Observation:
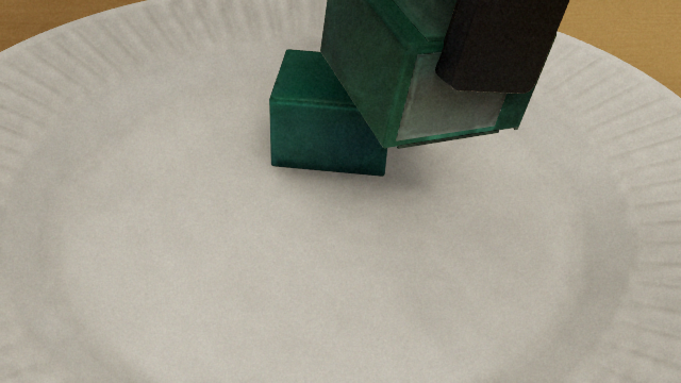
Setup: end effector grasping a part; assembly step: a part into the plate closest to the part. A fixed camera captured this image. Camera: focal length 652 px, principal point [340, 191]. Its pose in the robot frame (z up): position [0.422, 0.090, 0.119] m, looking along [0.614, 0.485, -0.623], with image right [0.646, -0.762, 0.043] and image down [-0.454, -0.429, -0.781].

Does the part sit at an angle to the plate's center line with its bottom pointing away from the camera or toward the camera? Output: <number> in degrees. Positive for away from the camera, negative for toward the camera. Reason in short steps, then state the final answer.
If it were straight, the part would be seen about 61° from end-on
It's seen about 57° from end-on
Its back end leans 61 - 57 = 4° toward the camera, so its bottom points away from the camera
Final answer: 4
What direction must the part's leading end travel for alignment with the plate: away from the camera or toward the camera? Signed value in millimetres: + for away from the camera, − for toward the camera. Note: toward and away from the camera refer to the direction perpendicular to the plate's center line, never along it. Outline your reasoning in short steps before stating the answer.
Bottom at [415, 91], plate at [322, 175]
Gap along the axis ≈ 23.9 mm
Pushed straight in, it lands at [405, 167]
Its miss has a component of 14.0 px away from the camera
Scale that way ≈ 2.19 px/mm
Offset = 14.0 / 2.19 = 6.4 mm
Final answer: -6.4
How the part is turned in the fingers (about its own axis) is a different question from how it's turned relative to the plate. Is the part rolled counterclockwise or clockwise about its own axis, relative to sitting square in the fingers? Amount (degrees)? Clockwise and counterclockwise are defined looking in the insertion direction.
1° clockwise
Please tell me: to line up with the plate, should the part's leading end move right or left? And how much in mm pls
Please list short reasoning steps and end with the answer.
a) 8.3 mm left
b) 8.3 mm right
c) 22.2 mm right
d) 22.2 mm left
Bottom at [415, 91], plate at [322, 175]
Gap along the axis ≈ 23.9 mm
Pushed straight in, it lands at [405, 167]
Its miss has a component of 81.6 px right
Scale that way ≈ 3.68 px/mm
Offset = 81.6 / 3.68 = 22.2 mm
Final answer: d
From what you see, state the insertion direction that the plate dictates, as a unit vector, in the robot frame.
[0.00, 0.00, -1.00]
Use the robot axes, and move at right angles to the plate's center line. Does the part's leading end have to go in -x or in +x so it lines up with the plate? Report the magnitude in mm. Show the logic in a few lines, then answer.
Move right ≈ -22.2 mm, along [0.58, -0.81, 0.00]
Move away from the camera ≈ -6.4 mm, along [0.81, 0.58, 0.00]
x: -22.2 × 0.58 + -6.4 × 0.81 = -18.1 mm
Final answer: 18.1 mm -x
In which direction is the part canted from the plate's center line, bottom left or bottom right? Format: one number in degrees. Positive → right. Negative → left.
-6
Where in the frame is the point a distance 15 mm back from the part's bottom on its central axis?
[428, 39]
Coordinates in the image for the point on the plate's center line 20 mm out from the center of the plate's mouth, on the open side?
[324, 111]
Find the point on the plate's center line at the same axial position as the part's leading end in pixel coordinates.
[325, 97]
